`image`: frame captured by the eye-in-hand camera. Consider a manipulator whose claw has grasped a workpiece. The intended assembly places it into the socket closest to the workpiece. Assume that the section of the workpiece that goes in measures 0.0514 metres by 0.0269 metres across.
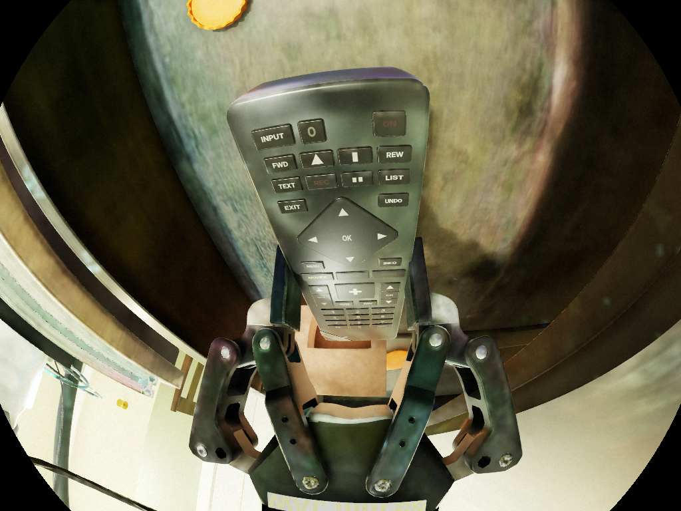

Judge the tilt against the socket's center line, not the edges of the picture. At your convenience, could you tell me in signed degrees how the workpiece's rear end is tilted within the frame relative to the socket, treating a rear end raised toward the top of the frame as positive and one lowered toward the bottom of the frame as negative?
+13°
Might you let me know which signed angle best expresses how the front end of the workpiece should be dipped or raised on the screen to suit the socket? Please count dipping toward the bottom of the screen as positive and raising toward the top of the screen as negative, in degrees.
-13°
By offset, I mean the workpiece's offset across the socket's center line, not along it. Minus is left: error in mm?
18 mm
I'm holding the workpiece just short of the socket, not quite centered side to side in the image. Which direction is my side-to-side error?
Rightward.
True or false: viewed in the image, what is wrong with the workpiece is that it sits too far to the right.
True
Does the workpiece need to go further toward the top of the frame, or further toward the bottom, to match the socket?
Further toward the bottom
